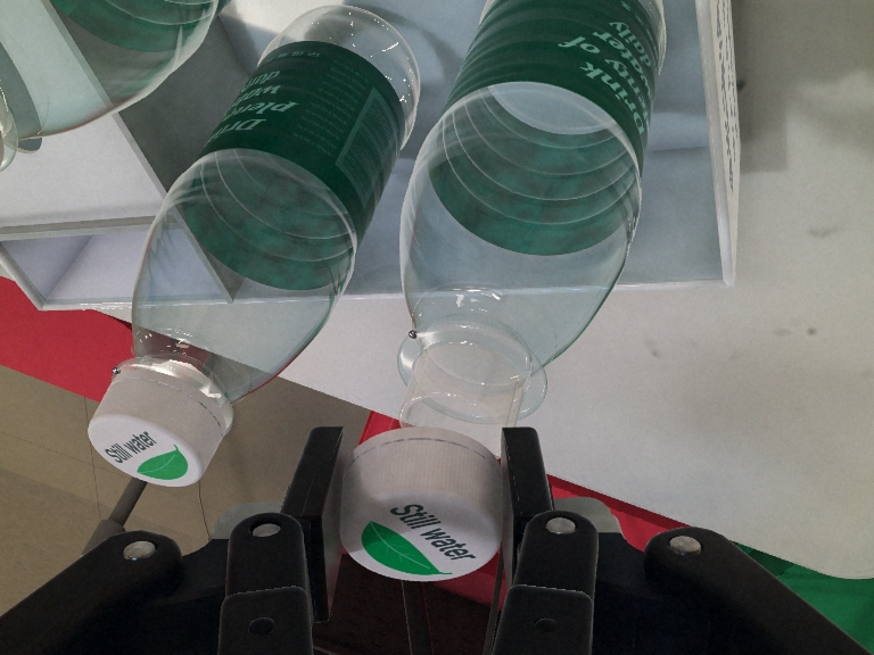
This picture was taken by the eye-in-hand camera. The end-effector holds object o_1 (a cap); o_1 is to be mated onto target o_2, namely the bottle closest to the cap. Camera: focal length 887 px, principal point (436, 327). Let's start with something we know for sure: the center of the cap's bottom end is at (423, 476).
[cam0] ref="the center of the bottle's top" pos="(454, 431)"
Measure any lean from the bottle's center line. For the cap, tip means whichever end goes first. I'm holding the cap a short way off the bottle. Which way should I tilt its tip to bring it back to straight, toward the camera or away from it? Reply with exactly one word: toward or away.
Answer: toward
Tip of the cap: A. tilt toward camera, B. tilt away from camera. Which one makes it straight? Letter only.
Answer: A
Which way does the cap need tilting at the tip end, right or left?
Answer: Right
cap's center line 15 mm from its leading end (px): (420, 539)
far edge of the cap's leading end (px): (411, 521)
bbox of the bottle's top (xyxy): [397, 393, 512, 465]
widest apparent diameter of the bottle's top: 118 px
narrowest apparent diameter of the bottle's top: 67 px
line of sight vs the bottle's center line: 56°
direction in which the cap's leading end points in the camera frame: [0.02, -0.69, 0.72]
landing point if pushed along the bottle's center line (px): (438, 426)
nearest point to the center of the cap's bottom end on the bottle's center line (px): (439, 481)
